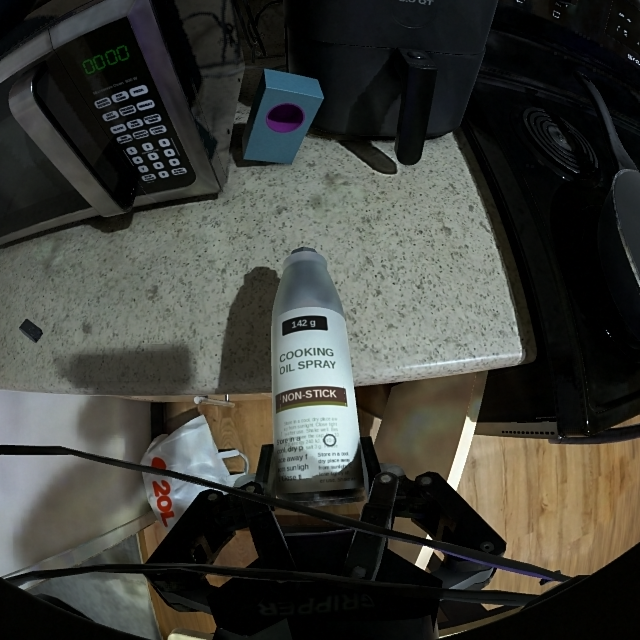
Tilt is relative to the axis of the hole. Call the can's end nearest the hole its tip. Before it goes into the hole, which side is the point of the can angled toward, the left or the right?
It's angled toward the right.
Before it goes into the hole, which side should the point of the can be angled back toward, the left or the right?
It should be angled back toward the left.
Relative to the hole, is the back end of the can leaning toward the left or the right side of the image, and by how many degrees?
Toward the left side, 4 degrees
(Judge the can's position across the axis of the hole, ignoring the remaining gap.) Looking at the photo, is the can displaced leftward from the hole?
Yes
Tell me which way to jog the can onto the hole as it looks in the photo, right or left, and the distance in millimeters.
Right, 4 millimeters
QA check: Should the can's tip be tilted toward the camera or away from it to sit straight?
The tip should be tilted 15° toward the camera.
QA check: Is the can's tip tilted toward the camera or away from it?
The tip is tilted 15° away from the camera.
